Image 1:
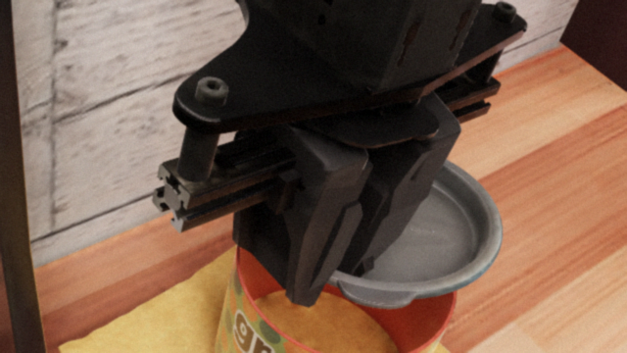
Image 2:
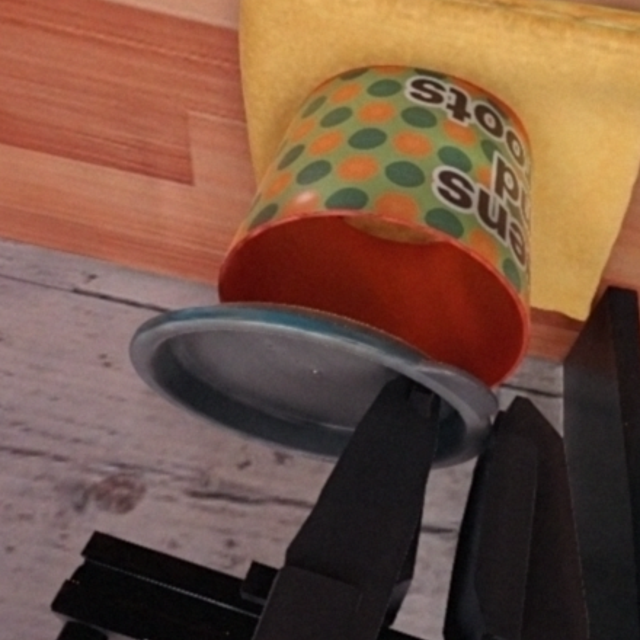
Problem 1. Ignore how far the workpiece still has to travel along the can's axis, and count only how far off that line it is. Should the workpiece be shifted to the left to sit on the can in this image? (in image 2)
No
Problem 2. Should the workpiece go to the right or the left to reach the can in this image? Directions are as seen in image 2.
The right
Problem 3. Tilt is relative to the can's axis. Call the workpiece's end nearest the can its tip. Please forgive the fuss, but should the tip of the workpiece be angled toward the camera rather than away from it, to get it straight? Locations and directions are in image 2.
No
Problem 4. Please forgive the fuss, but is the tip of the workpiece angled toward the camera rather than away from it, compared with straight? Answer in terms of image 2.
Yes
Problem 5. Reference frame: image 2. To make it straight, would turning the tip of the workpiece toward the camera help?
No
